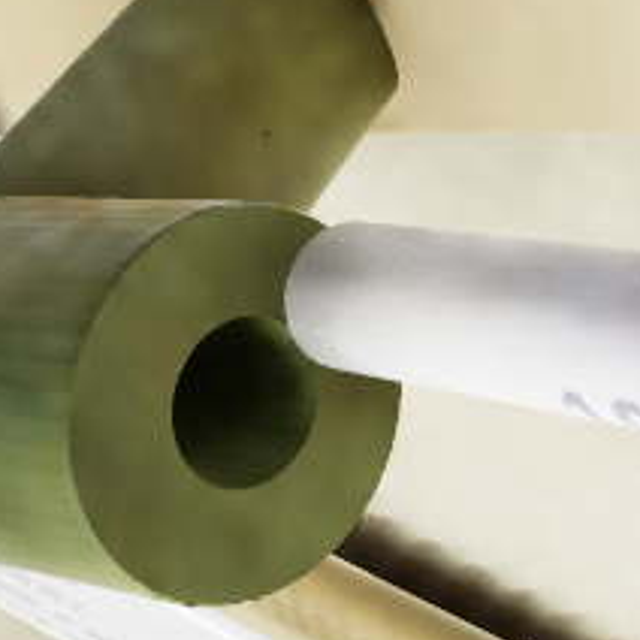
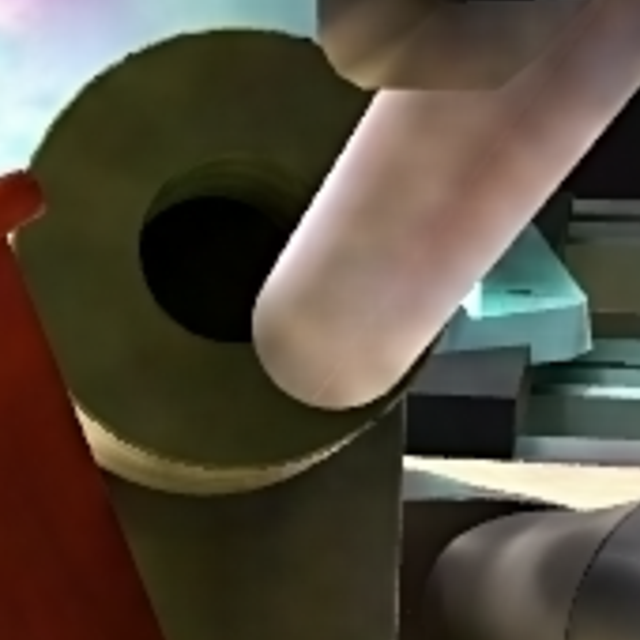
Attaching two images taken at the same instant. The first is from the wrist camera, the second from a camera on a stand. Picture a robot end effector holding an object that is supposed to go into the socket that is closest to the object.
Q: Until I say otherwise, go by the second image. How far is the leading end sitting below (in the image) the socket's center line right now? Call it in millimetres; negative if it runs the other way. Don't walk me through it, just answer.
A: 4.9

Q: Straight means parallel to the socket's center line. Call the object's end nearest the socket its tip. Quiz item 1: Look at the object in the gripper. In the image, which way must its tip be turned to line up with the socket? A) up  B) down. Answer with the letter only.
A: A

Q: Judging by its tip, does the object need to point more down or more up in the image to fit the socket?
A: up

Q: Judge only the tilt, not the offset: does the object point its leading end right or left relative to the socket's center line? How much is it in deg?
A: 3° left

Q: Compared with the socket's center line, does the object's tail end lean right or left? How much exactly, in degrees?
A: 3° right
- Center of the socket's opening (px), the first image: (246, 402)
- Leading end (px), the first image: (345, 293)
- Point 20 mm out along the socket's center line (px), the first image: (476, 430)
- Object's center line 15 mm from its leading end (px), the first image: (501, 316)
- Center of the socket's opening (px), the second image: (235, 247)
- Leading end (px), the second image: (333, 329)
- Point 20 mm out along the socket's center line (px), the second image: (263, 205)
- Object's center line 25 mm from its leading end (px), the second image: (406, 225)
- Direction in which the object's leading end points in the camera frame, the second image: [0.03, 0.13, 0.99]
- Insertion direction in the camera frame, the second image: [0.08, 0.03, 1.00]
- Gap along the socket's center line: 7.6 mm
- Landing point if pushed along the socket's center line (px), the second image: (320, 341)
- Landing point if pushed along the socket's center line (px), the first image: (264, 288)

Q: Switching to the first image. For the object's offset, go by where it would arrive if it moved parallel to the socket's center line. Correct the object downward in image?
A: Yes

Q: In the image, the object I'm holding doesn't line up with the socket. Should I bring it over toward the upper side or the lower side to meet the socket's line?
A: lower
